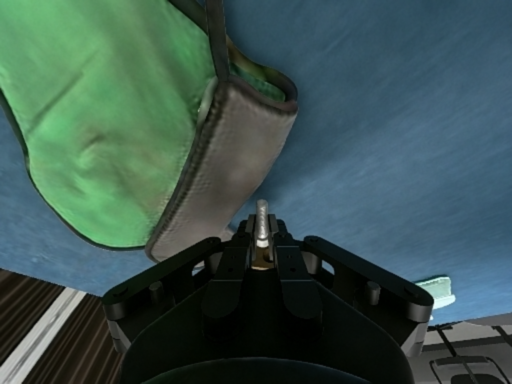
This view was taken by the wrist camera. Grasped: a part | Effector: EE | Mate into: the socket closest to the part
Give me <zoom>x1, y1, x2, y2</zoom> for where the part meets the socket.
<zoom>220, 170, 330, 280</zoom>
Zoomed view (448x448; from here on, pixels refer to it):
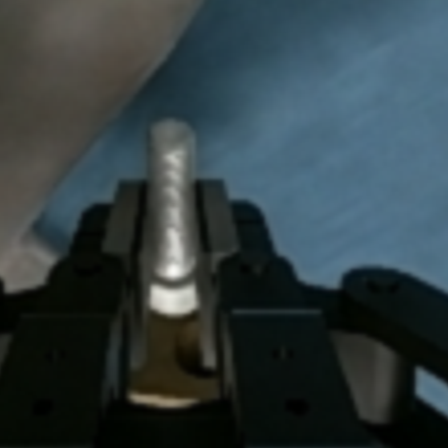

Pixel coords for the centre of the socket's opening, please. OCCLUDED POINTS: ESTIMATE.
(205, 347)

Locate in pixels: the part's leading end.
(173, 289)

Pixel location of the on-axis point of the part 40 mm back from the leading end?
(170, 167)

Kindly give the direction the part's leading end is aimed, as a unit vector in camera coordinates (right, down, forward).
[0.04, 0.80, 0.60]

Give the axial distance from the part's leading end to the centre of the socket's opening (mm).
22.1 mm

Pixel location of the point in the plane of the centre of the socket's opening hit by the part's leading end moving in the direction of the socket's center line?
(184, 340)

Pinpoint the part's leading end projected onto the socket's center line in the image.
(195, 296)

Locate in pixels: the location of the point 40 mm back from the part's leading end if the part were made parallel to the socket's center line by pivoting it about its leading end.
(147, 173)

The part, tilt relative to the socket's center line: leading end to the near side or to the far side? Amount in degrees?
Near side, 1 degree

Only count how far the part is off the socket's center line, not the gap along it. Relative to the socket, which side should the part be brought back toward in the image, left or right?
Right

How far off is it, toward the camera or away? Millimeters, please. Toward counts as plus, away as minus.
-3.2 mm

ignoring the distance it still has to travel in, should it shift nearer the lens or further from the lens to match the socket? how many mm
nearer the lens, 3.2 mm

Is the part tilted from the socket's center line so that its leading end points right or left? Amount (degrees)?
Left, 7 degrees
